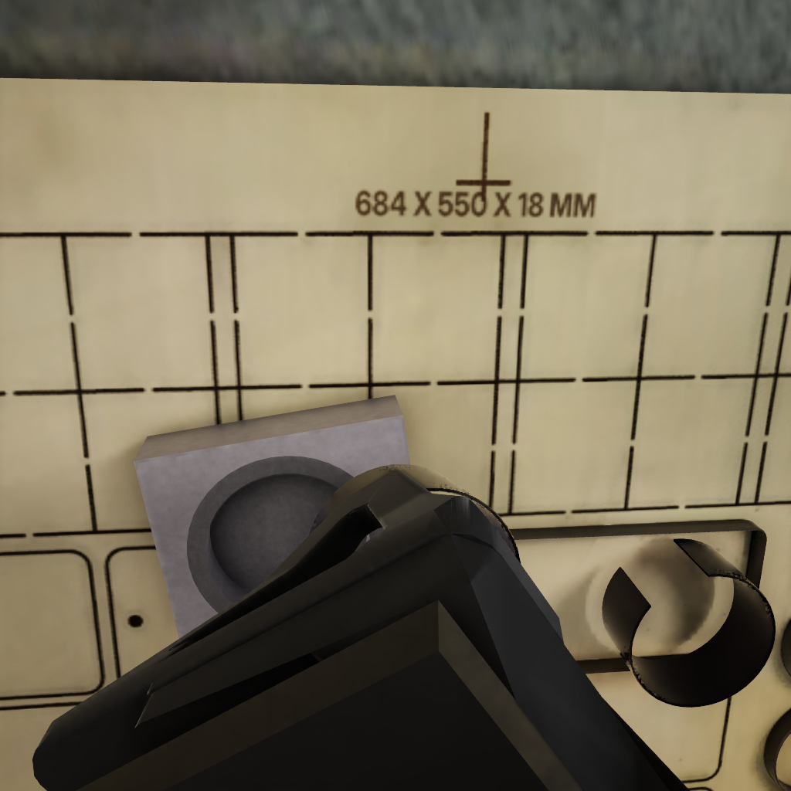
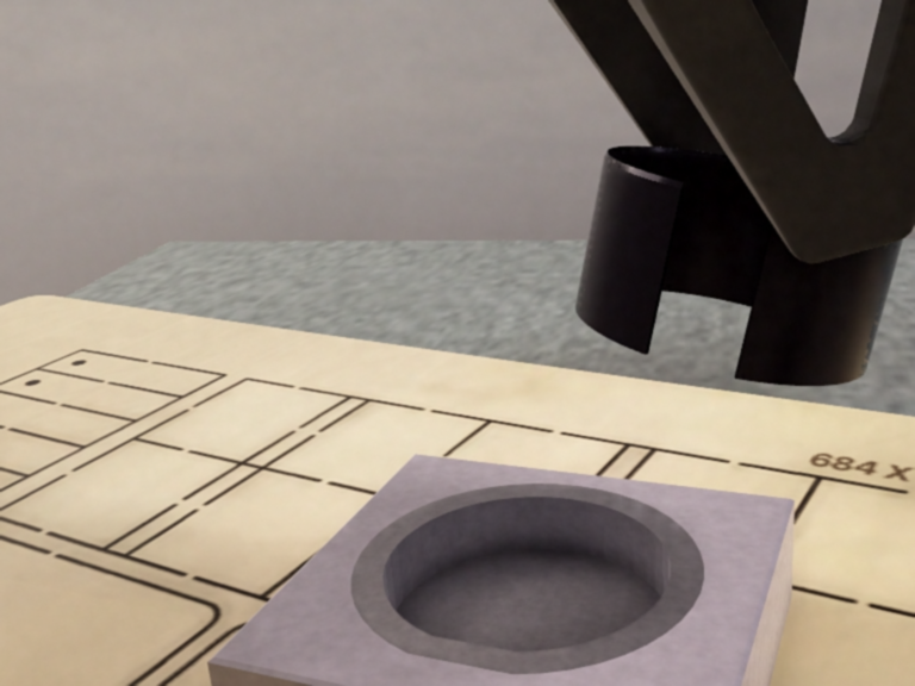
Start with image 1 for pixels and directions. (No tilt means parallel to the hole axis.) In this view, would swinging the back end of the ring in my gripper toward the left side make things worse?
No

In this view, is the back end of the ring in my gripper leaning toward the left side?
No

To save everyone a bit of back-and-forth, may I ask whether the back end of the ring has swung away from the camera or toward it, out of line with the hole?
Toward

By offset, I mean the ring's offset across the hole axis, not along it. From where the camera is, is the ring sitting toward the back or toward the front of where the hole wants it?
front

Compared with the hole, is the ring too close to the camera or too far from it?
Too close

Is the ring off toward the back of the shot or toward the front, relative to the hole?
Toward the front

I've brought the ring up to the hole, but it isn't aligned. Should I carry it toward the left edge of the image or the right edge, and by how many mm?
The left edge, 27 mm
